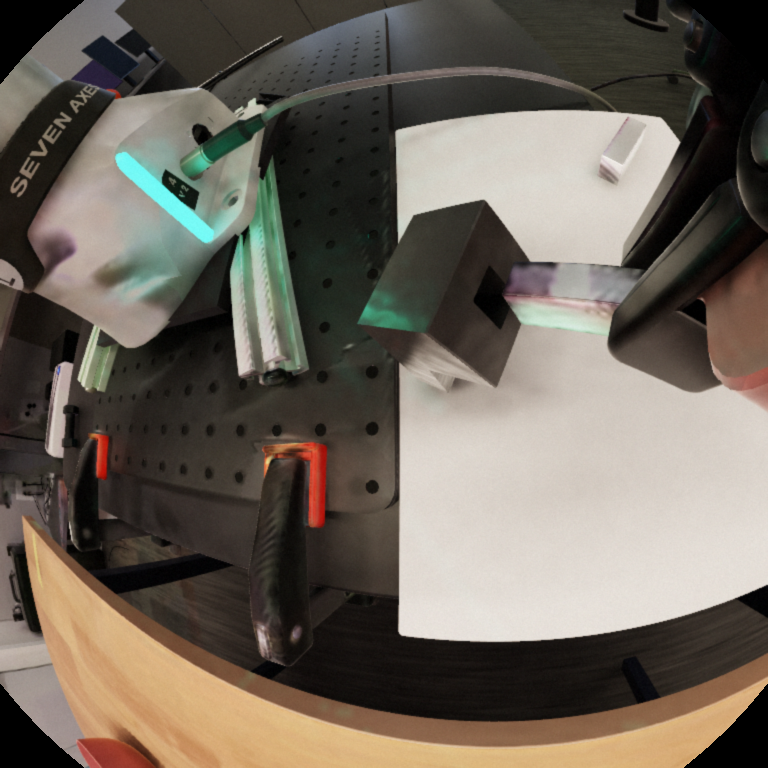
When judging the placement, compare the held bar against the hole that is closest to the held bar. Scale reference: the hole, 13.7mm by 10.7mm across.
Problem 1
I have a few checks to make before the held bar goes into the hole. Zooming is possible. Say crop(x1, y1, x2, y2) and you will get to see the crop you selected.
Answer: crop(340, 130, 630, 420)
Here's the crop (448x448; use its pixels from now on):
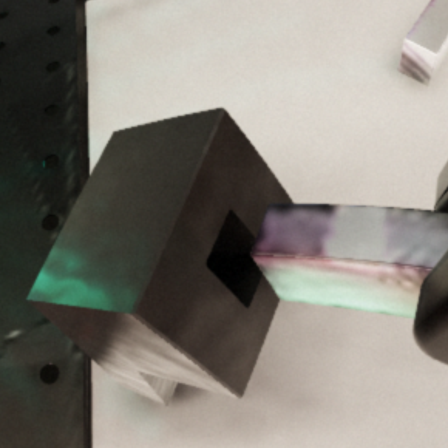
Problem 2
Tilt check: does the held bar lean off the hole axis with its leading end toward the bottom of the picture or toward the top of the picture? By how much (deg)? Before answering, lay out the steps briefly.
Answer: Leading end at (274, 252)
20 mm back along its center line: (413, 265)
If it were straight, that would be at (409, 263)
The difference has a component of 1.6 px toward the bottom of the picture
At about 8.24 px/mm, that's 1.6 / 8.24 = 0.2 mm
Its rear end leans asin(0.2 / 20) = 1° that way, so its leading end points toward the top of the picture
Final answer: Up, 1 degree
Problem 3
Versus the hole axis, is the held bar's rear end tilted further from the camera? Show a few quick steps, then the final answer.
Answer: If it were straight, the held bar would be seen about 58° from end-on
It's seen about 64° from end-on
Its rear end leans 64 - 58 = 6° further from the camera, so its leading end points nearer to the camera
Final answer: Yes
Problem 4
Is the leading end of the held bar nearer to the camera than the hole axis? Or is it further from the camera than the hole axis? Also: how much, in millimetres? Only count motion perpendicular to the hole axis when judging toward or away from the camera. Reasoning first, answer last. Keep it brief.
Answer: Leading end at (274, 252), hole at (239, 259)
Gap along the axis ≈ 8.6 mm
Pushed straight in, it lands at (225, 250)
Its miss has a component of 14.2 px nearer to the camera
Scale that way ≈ 3.84 px/mm
Offset = 14.2 / 3.84 = 3.7 mm
Final answer: Nearer, 3.7 mm
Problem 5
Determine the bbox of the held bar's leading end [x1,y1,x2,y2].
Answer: [248, 199, 295, 302]
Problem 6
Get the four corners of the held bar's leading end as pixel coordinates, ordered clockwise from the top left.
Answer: (266, 199), (295, 250), (279, 302), (248, 254)
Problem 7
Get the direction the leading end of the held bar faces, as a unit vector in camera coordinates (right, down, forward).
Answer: [-0.66, -0.20, 0.72]
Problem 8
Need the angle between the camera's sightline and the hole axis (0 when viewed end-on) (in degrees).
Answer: 54 degrees
